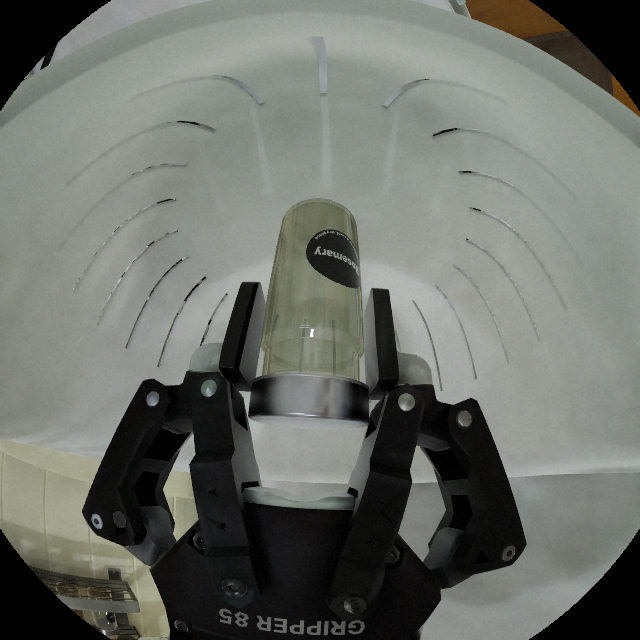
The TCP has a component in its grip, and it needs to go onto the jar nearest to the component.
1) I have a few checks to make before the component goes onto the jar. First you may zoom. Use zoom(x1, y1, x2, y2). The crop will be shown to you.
zoom(210, 290, 390, 470)
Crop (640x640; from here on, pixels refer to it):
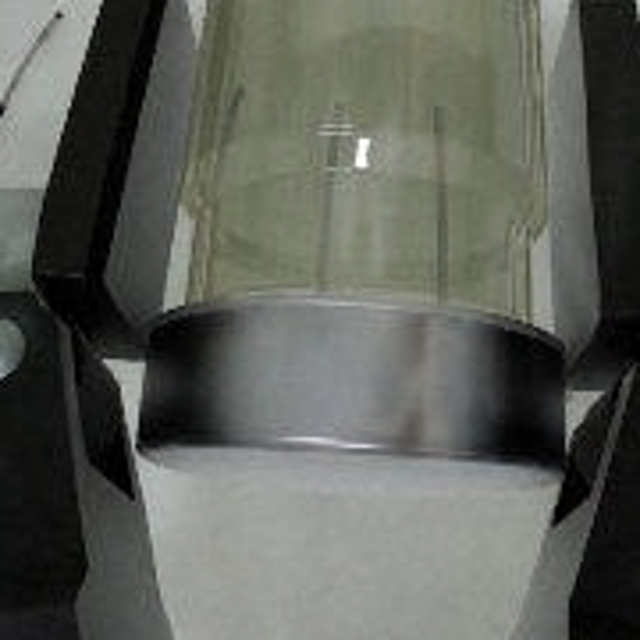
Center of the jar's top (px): (357, 337)
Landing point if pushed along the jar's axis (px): (357, 332)
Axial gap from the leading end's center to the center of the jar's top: 2.3 mm
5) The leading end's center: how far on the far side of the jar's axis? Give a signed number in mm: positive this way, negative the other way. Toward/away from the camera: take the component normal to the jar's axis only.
-2.1
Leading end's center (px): (356, 352)
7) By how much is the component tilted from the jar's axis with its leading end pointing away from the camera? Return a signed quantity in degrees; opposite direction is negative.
-1
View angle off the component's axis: 77 deg
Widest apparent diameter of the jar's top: 353 px
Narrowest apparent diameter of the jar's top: 91 px
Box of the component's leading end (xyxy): [147, 290, 568, 393]
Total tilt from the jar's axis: 1 deg
